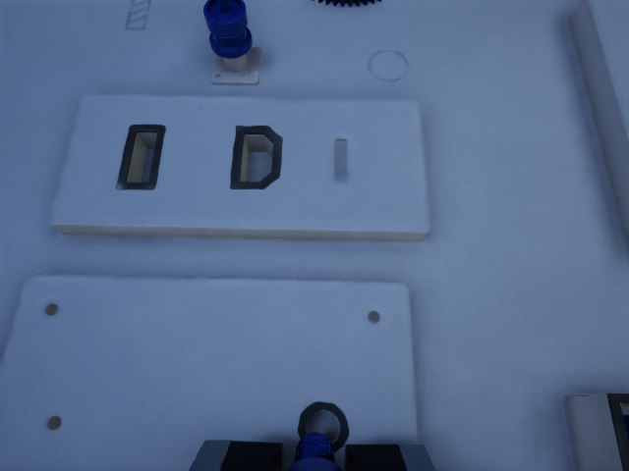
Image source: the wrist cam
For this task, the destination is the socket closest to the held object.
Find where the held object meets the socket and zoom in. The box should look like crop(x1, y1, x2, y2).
crop(250, 371, 350, 471)
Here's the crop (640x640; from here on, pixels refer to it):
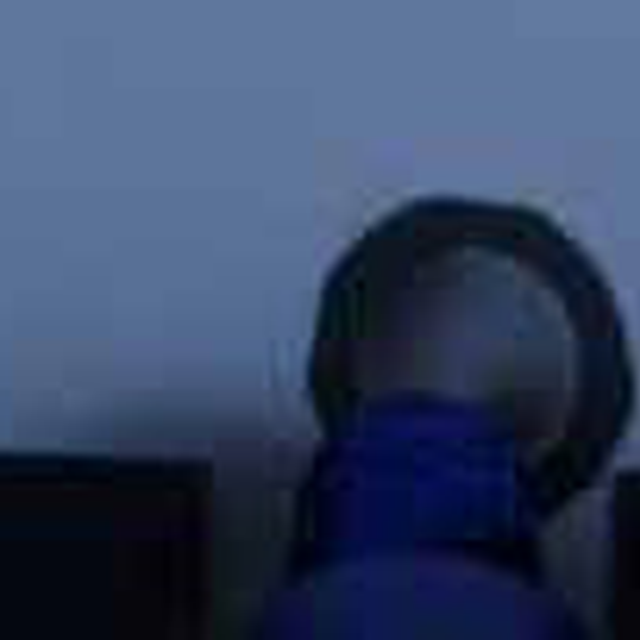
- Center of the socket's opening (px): [469, 366]
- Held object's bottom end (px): [416, 508]
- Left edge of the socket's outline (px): [358, 366]
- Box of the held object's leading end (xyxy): [296, 383, 537, 634]
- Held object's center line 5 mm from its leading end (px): [412, 566]
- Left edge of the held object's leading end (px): [295, 507]
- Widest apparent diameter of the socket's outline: 240 px
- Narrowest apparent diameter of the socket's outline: 220 px
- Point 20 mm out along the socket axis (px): [480, 379]
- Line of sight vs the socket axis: 2°
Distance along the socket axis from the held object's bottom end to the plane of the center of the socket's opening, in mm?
Can't tell exactly when looking along the axis: roughly 3 to 16 mm. A look from the side would help.
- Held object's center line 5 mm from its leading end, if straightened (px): [417, 518]
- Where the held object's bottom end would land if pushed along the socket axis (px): [416, 484]
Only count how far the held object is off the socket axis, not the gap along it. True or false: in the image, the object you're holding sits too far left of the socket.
True
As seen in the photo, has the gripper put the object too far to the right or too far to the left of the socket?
It has put it too far to the left.
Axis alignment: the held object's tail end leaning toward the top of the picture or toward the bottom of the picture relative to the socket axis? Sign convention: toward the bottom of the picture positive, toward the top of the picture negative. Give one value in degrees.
17
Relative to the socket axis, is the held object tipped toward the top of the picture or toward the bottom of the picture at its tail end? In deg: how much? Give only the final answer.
17° down
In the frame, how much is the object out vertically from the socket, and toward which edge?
4.3 mm, toward the bottom edge
